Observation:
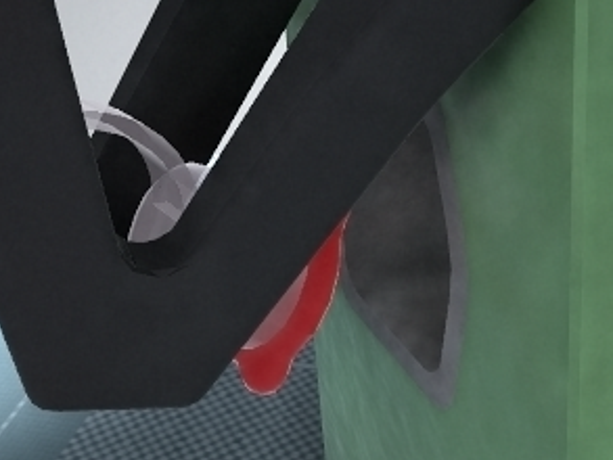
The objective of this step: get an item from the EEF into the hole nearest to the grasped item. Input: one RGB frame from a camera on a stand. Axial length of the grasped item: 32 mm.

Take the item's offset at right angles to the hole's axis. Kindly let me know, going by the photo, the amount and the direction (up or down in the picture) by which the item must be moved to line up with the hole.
Up, 1.7 mm
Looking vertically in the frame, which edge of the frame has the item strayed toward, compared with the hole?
The bottom edge
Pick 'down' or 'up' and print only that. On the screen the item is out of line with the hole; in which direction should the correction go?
up
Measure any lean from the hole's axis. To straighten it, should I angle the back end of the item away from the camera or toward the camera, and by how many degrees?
Away from the camera, 22 degrees
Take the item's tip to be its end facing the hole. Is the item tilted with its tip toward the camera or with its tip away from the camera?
It's tilted 22° with its tip away from the camera.
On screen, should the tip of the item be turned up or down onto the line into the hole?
up
